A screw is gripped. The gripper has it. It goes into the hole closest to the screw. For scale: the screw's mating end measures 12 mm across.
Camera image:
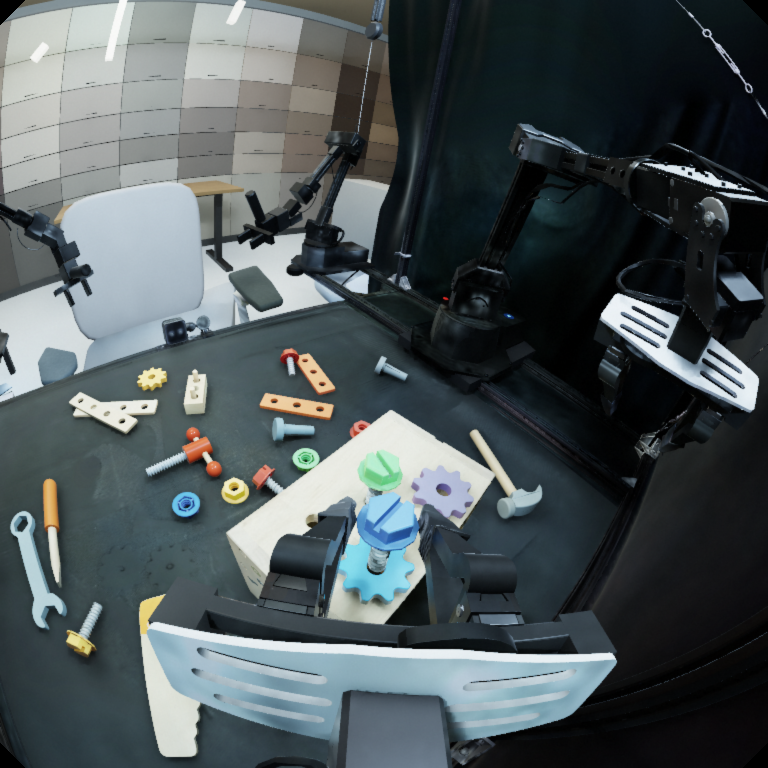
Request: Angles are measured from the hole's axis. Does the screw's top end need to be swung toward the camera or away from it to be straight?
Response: The top end needs to be swung toward the camera.
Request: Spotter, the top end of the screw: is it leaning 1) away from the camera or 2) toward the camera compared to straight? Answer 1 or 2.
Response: 1
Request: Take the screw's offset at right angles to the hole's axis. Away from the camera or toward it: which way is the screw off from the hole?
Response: toward
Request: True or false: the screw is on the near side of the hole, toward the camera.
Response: True
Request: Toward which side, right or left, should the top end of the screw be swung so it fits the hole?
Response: right
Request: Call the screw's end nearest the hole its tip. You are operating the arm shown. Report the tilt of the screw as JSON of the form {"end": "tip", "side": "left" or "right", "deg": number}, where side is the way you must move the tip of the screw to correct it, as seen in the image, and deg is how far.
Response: {"end": "tip", "side": "left", "deg": 2}
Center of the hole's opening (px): (376, 566)
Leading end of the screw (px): (377, 565)
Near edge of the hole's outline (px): (373, 574)
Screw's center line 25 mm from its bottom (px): (382, 545)
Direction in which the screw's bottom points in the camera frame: [-0.14, 0.83, 0.54]
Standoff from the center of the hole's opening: 19.0 mm
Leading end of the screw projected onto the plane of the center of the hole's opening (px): (372, 576)
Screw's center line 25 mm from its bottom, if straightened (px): (383, 548)
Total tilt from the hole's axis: 4°
